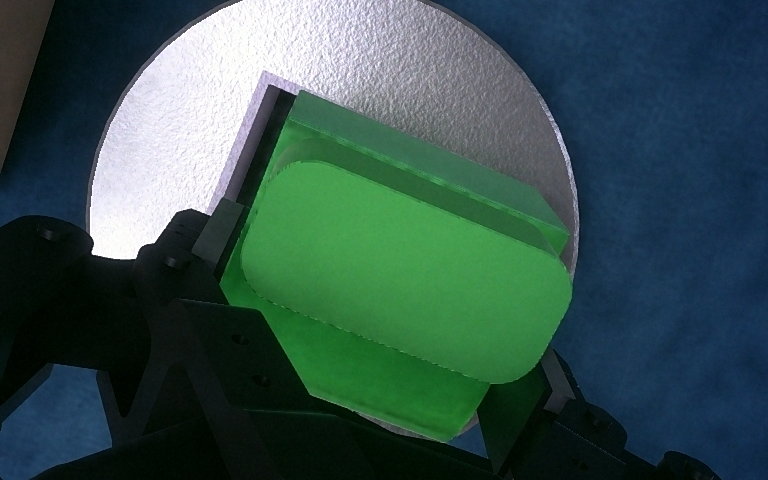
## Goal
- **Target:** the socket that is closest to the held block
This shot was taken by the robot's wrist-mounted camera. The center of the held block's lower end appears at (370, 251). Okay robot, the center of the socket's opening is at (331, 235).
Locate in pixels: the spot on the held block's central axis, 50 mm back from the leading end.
(374, 339)
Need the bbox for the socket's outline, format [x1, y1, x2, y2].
[184, 83, 481, 379]
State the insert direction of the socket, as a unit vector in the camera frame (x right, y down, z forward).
[0.01, -0.15, 0.99]
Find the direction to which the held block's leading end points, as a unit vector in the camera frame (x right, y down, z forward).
[-0.03, -0.33, 0.95]
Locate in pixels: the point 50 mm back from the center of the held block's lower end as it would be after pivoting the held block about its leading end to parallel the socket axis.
(362, 294)
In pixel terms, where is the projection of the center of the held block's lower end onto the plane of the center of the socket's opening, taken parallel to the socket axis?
(373, 238)
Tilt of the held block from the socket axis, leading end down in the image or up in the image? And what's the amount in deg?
up, 10 degrees
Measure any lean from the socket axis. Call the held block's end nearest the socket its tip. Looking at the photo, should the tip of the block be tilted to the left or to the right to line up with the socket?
To the right.
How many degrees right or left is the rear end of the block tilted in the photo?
2° right.
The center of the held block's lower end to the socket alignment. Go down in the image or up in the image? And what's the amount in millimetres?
up, 0.9 mm
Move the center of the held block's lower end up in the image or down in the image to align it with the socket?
up
